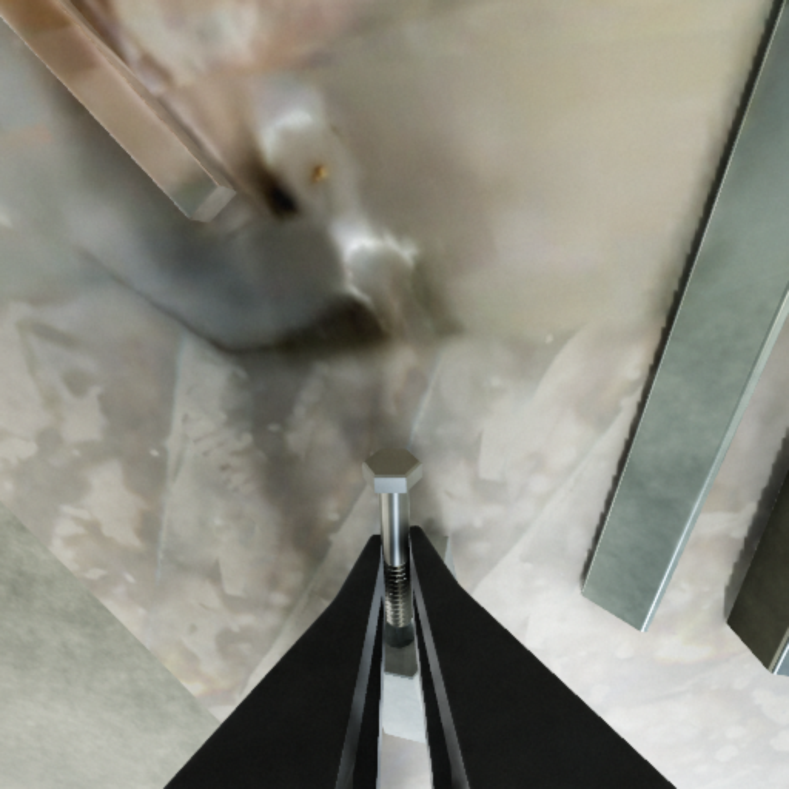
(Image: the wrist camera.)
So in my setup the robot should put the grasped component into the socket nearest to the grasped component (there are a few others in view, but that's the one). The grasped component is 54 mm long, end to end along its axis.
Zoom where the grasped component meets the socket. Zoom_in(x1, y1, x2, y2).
zoom_in(280, 540, 440, 700)
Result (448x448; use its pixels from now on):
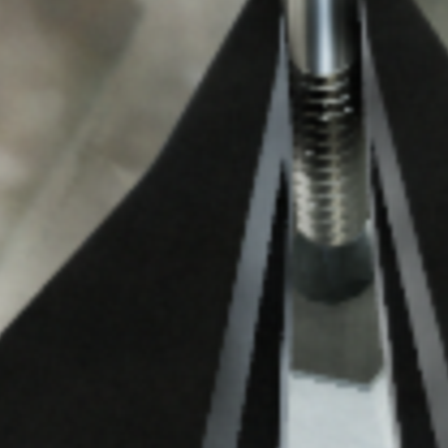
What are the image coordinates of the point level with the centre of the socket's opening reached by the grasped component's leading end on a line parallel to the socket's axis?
[337, 238]
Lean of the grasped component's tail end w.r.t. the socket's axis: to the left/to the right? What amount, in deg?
Right, 9 deg
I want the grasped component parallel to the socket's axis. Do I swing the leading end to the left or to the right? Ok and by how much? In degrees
Right, 9 deg
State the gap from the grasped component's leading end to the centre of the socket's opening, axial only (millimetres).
3 mm
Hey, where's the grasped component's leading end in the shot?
[332, 217]
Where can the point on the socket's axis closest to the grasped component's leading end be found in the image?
[329, 235]
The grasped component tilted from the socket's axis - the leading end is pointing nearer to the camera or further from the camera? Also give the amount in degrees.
Further, 4 deg
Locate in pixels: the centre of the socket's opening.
[335, 255]
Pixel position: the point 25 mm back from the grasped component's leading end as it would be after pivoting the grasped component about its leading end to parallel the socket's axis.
[282, 34]
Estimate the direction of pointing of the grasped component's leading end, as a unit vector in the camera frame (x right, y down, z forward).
[0.04, 0.93, 0.37]
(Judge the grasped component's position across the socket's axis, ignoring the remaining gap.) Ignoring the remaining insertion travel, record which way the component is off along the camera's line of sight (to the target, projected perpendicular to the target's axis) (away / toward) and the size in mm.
Away, 2 mm
